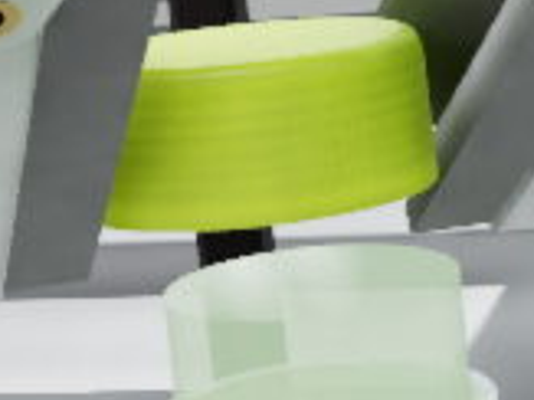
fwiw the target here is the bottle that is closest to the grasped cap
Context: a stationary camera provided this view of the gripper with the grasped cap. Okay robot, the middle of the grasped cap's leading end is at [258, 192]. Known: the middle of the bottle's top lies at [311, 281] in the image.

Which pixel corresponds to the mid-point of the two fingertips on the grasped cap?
[231, 153]
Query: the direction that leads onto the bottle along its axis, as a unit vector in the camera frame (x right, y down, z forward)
[0.11, 0.98, 0.16]
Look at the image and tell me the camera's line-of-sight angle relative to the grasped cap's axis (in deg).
80°
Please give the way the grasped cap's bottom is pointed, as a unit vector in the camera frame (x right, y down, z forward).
[0.11, 0.99, 0.13]
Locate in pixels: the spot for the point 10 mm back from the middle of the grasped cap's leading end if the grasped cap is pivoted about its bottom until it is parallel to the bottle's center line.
[245, 76]
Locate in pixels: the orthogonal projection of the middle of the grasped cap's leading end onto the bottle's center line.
[300, 181]
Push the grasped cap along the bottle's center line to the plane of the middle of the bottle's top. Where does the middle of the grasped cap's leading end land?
[269, 293]
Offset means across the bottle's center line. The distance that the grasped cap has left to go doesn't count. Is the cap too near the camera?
Yes
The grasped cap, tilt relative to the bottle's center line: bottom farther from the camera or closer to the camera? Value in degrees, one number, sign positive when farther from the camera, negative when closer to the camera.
-2
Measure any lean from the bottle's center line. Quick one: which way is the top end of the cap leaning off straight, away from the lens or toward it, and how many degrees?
Away from the lens, 2°
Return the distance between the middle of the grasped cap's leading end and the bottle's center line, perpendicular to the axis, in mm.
4.7 mm
